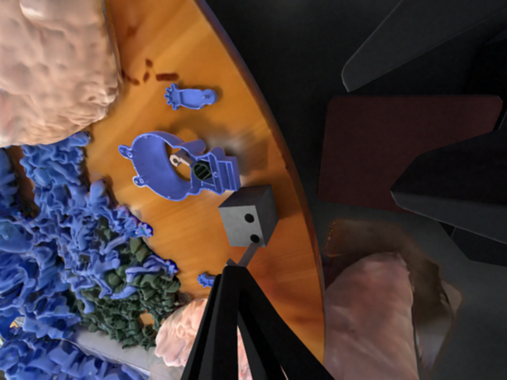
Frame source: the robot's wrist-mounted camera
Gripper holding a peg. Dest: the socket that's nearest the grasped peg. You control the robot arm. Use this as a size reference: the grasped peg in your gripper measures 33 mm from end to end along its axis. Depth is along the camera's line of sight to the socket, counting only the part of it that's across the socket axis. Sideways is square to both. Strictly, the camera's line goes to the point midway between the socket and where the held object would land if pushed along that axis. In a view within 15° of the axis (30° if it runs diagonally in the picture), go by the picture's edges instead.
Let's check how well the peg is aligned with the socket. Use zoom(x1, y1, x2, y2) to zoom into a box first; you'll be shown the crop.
zoom(190, 180, 290, 280)
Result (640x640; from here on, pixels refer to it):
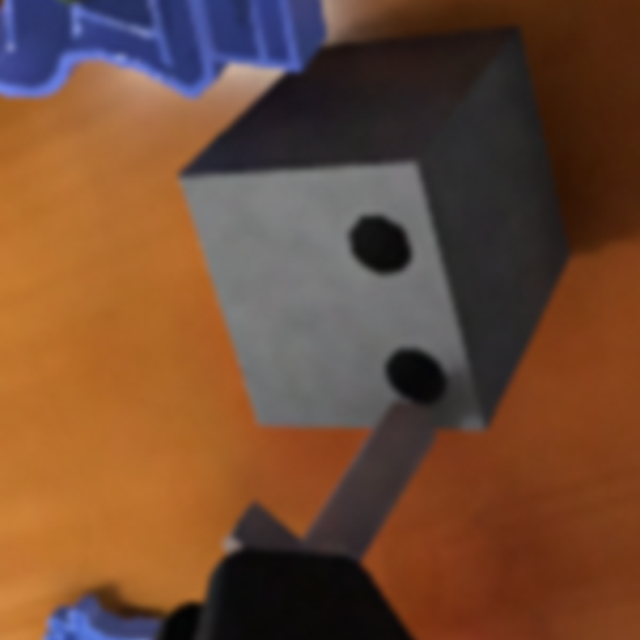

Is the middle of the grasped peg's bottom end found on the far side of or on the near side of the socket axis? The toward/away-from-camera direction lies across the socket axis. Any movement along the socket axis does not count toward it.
far side

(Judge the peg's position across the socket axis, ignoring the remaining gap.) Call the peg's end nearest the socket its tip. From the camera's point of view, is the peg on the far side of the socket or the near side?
The far side
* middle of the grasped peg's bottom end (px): (410, 423)
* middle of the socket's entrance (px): (415, 375)
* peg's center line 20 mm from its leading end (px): (336, 542)
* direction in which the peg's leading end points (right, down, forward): [0.38, -0.38, 0.85]
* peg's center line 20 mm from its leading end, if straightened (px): (342, 545)
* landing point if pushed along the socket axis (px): (421, 405)
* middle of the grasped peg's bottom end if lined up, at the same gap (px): (405, 393)
